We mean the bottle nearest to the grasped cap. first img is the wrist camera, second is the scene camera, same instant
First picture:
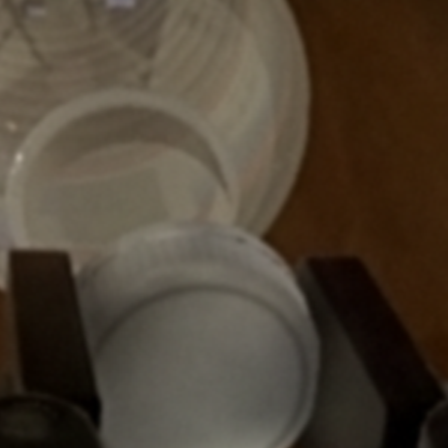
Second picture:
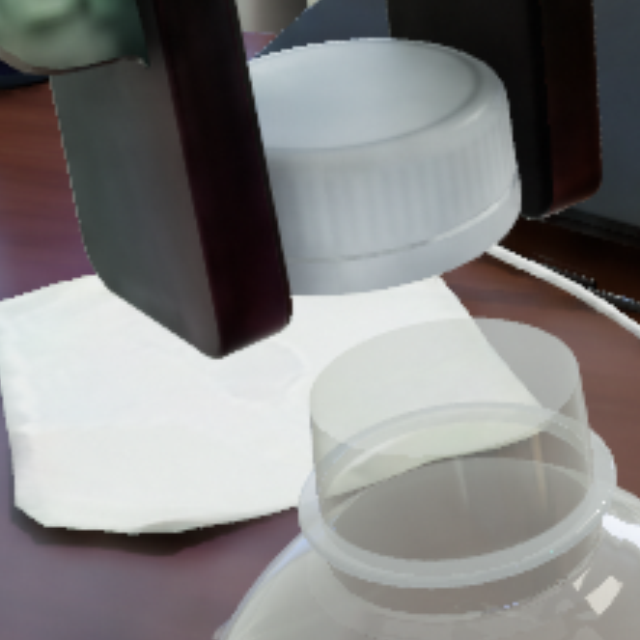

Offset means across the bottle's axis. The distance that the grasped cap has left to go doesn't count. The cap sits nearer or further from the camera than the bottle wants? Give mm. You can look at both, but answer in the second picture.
Further, 1.7 mm.
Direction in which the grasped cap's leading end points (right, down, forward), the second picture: [0.05, 0.89, 0.45]
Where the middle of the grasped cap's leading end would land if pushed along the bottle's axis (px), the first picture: x=162, y=270
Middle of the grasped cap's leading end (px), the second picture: x=356, y=217

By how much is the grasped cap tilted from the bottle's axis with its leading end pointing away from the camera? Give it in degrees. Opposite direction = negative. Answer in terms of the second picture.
1.4

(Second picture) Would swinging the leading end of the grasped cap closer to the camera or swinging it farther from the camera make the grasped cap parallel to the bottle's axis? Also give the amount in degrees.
1.4 degrees closer
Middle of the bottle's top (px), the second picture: x=444, y=382
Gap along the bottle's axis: 16.6 mm
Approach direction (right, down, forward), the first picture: [-0.02, -0.47, 0.88]
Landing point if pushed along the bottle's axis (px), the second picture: x=380, y=382
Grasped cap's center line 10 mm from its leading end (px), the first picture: x=194, y=379

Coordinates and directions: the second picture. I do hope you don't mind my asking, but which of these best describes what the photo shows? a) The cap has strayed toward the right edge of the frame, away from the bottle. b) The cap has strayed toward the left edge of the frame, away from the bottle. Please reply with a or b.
b

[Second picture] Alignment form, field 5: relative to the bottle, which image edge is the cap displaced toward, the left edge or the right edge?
Left edge
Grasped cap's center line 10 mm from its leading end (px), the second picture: x=342, y=112
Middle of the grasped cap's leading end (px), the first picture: x=180, y=336

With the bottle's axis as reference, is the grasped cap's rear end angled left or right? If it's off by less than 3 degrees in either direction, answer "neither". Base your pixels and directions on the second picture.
neither

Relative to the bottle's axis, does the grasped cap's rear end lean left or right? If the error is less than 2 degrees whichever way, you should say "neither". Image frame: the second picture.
neither
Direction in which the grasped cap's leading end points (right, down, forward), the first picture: [-0.03, -0.45, 0.89]
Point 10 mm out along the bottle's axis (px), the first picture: x=143, y=273
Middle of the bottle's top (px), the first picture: x=133, y=236

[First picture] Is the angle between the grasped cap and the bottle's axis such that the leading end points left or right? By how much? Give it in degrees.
0.8 degrees left

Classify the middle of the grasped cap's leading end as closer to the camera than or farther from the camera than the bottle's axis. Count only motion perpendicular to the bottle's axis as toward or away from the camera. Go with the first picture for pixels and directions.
Farther

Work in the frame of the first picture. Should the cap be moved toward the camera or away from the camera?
toward the camera
